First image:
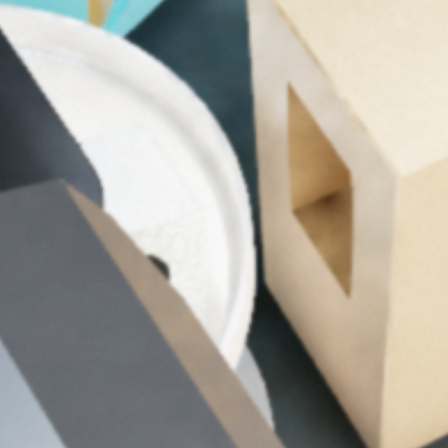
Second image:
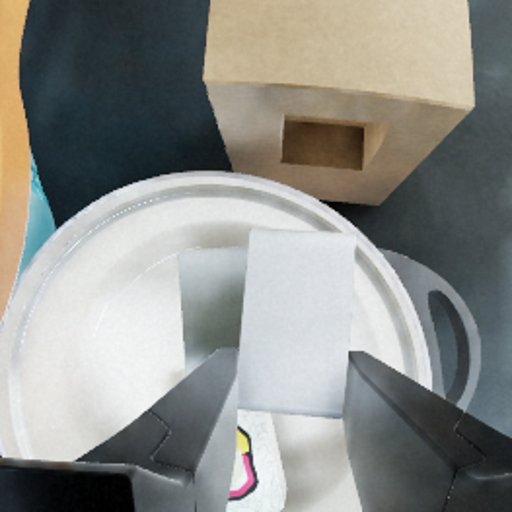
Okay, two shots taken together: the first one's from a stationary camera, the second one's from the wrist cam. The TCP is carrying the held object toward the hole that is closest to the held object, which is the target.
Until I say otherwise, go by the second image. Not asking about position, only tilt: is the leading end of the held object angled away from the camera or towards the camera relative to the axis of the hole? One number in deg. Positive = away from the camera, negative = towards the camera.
+6

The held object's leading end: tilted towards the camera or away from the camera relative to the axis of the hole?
away

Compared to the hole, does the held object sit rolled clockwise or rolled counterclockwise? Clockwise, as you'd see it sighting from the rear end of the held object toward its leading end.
counterclockwise

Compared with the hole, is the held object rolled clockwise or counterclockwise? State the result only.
counterclockwise
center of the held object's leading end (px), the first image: [177, 238]
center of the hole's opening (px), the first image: [319, 194]
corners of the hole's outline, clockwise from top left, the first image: [285, 77], [354, 177], [351, 303], [290, 209]
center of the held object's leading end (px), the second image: [306, 248]
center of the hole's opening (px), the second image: [328, 146]
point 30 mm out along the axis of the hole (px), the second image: [321, 272]
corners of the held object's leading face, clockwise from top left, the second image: [249, 225], [356, 231], [348, 267], [268, 262]
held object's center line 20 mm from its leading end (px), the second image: [299, 335]
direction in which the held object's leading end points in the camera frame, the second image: [0.09, -1.00, 0.03]
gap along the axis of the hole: 25.0 mm
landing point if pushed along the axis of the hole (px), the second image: [312, 145]
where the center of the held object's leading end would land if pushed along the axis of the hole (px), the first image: [309, 179]
